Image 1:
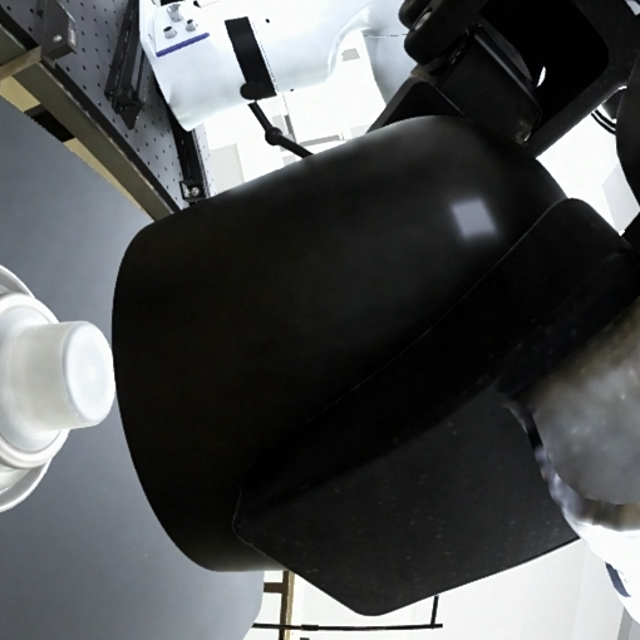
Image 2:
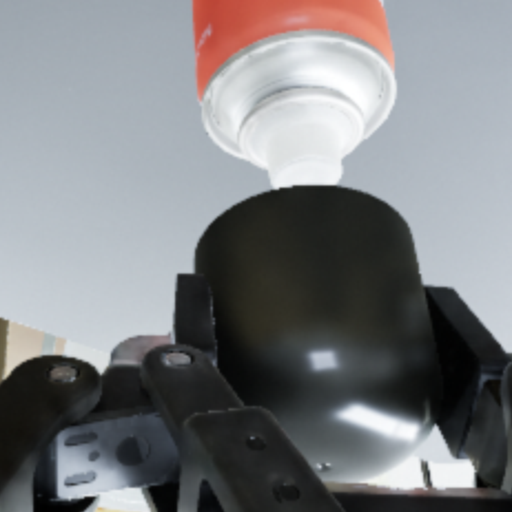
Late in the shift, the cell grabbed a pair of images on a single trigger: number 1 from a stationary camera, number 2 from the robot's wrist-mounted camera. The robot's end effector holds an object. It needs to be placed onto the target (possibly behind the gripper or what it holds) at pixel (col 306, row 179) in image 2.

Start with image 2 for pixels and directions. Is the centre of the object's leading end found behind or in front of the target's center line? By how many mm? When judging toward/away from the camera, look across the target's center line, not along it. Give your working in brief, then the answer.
Image 2: leading end at (301, 261), target at (306, 179)
Image 1: leading end at (221, 390), target at (93, 372)
Let g be the gap along the axis, d the offset away from image 2's camera, and s the offset to the right in image 2
s ≈ -3.5 mm
In image 2 it looks 19.3 mm out along the axis: 0.83 g + 0.55 d + 0.01 s = 19.3
In image 1 it looks 4.5 mm across the axis (down is positive): 0.64 d - 0.77 s = 4.5
Solving: g = 21.4 mm, d = 2.8 mm
Final answer: Behind, 2.8 mm

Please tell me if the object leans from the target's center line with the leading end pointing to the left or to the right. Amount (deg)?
Right, 1°

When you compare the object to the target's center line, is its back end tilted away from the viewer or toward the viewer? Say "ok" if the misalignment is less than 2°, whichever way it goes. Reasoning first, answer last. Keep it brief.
If it were straight, the object would be seen about 62° from end-on
It's seen about 50° from end-on
Its back end leans 62 - 50 = 12° toward the viewer, so its leading end points away from the viewer
Final answer: Toward
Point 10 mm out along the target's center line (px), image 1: (149, 366)
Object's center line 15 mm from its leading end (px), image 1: (317, 367)
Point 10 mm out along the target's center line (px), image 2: (310, 213)
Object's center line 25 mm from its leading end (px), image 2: (310, 348)
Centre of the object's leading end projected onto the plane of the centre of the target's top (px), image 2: (293, 188)
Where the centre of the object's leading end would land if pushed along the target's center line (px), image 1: (96, 400)

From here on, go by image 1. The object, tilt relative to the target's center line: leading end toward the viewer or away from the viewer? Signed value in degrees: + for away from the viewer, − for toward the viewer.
+10
